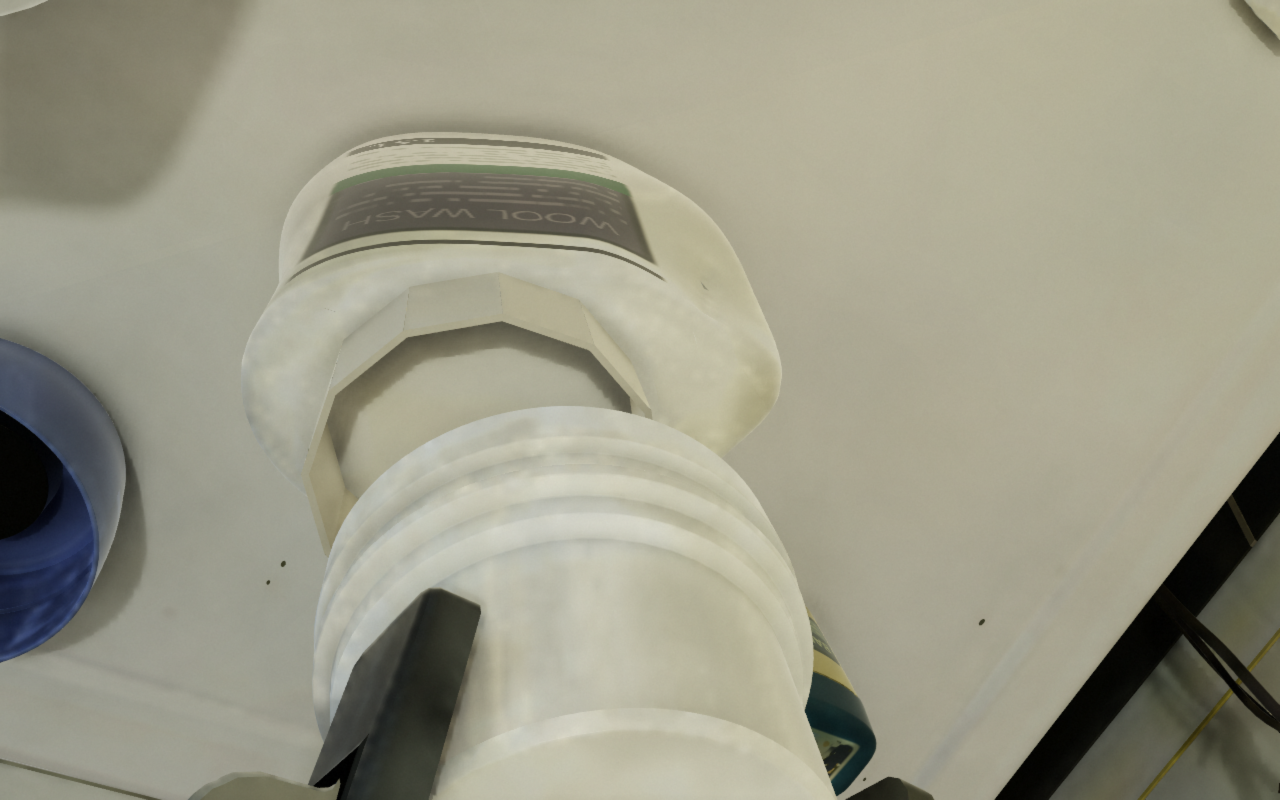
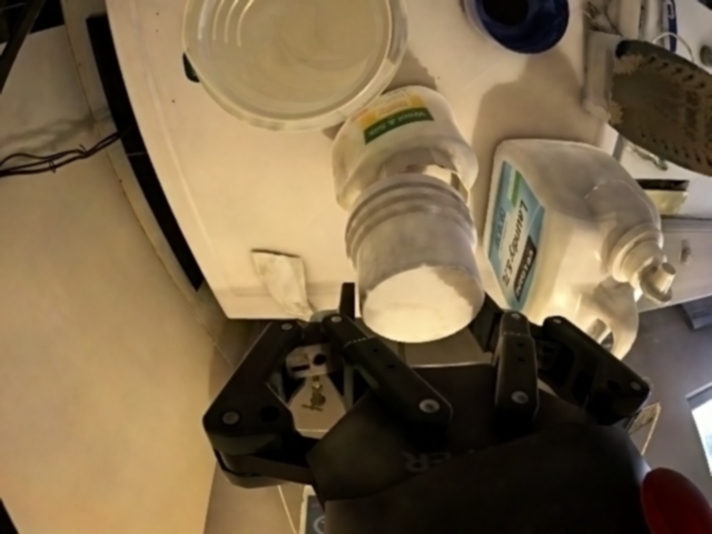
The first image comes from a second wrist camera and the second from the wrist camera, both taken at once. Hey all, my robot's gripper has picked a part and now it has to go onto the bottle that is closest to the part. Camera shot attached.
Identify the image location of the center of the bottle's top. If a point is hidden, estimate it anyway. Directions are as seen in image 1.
(488, 482)

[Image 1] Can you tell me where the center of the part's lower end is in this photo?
(559, 602)

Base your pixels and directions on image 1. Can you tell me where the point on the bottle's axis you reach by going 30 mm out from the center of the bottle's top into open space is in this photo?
(491, 573)

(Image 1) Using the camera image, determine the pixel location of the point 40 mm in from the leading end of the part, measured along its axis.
(582, 778)

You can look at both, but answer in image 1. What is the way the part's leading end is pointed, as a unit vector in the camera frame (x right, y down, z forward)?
[-0.14, -0.39, 0.91]

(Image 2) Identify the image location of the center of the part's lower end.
(408, 226)

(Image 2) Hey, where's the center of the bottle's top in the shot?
(424, 206)

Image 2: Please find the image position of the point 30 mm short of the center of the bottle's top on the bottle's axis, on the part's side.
(431, 234)

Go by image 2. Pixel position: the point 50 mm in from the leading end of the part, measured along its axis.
(420, 289)

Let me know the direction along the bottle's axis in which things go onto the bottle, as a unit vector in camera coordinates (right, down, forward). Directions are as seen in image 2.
[0.02, -0.69, 0.72]

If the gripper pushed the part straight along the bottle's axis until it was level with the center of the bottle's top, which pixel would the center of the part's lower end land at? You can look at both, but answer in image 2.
(404, 203)

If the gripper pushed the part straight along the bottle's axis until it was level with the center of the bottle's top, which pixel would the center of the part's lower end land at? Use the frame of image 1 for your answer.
(548, 522)

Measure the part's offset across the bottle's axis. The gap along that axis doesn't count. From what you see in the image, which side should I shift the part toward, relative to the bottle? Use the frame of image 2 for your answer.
The right

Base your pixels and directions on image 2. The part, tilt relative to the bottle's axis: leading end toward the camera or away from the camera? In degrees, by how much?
0°

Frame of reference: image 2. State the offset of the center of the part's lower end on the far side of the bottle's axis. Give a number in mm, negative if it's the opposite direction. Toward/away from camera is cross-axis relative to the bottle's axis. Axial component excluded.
-6.3

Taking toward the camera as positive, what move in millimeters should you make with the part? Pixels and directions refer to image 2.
-6.3 mm

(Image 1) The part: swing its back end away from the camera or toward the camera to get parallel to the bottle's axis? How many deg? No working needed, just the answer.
0°

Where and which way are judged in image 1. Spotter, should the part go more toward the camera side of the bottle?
Yes

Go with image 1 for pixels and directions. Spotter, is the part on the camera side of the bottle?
No
